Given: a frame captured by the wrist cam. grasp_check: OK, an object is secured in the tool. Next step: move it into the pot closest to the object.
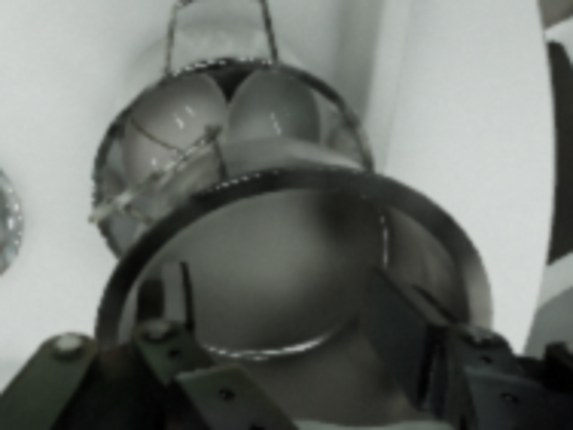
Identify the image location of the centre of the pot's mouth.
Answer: [233, 196]

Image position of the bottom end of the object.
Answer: [263, 256]

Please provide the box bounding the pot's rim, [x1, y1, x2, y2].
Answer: [101, 68, 364, 301]

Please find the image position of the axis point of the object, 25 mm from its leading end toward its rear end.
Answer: [277, 302]

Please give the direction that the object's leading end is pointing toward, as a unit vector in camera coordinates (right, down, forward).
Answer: [-0.02, -0.37, 0.93]

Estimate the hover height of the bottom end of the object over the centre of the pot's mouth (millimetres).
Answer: 14

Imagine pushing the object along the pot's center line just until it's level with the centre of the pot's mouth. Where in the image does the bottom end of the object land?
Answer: [256, 232]

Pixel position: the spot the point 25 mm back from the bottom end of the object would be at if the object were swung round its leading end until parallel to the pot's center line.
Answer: [277, 307]

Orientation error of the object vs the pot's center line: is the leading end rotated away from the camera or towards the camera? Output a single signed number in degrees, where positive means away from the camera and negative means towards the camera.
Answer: 4.2

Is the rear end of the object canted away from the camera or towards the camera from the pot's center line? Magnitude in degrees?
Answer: 4.2° towards

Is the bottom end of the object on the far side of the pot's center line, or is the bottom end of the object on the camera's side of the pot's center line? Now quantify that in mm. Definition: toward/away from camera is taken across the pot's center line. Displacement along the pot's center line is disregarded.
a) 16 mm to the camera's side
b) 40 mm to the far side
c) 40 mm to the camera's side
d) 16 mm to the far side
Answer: d

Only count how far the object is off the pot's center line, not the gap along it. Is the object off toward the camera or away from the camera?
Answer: away from the camera
